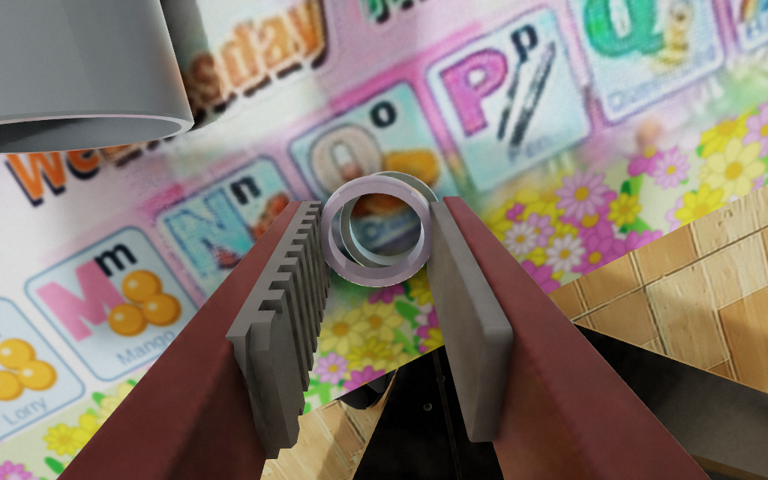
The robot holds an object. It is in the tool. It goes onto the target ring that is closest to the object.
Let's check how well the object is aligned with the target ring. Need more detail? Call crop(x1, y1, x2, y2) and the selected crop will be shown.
crop(200, 50, 470, 320)
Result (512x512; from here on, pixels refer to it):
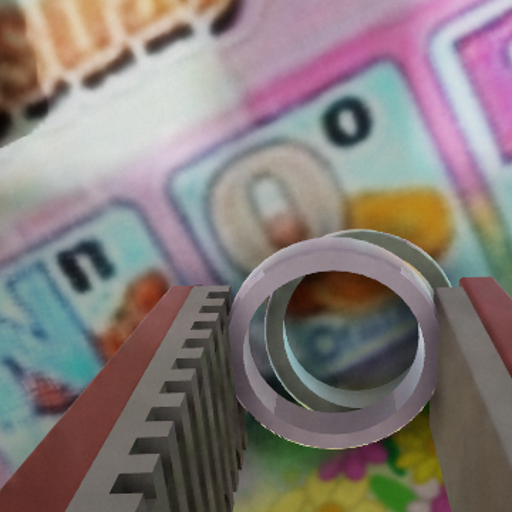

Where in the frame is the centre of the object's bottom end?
[334, 339]

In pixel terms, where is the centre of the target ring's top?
[363, 331]

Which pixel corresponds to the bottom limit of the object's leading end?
[334, 429]

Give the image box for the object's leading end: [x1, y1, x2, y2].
[228, 236, 438, 428]

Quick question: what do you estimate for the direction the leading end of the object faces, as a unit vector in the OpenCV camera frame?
[-0.02, -0.43, 0.90]

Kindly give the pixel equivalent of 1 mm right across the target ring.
8.0

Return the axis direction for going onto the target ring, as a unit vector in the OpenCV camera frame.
[-0.08, -0.22, 0.97]

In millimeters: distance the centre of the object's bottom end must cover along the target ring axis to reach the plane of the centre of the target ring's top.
Hard to tell from nearly end-on: about 0 to 11 mm. A look from the side would help.

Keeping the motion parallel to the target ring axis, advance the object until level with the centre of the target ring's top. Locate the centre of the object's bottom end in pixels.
[331, 330]

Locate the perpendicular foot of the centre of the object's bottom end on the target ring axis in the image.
[369, 340]

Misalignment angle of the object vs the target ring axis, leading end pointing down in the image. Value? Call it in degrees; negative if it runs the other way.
-13

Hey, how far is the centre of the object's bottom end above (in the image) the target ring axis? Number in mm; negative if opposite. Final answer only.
0

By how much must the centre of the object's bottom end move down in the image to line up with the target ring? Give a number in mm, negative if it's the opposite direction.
0
